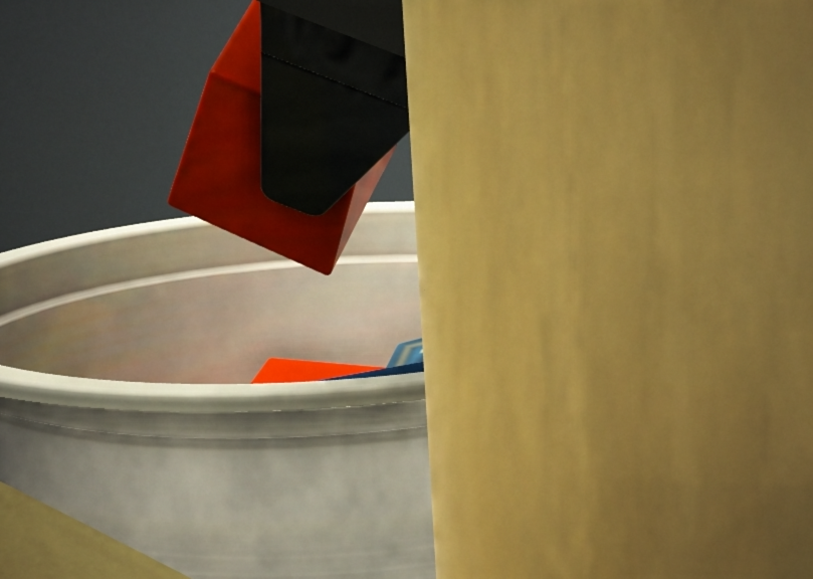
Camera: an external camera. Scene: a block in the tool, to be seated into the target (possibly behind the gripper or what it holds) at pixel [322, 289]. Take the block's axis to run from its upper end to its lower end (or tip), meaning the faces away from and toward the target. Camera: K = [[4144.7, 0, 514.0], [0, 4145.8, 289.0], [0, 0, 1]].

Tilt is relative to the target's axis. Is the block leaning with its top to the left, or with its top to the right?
Top to the right

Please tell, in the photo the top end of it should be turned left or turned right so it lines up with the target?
left

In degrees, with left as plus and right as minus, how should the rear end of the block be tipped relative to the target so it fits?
+21°

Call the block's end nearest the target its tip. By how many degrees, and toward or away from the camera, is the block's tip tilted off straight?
27 degrees, away from the camera.

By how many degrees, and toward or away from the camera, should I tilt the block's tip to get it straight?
27 degrees, toward the camera.

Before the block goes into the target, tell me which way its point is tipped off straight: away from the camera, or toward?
Away

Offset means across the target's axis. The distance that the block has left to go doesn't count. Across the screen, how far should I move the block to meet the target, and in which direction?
3 mm to the right

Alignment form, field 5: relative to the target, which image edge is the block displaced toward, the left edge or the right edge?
Left edge
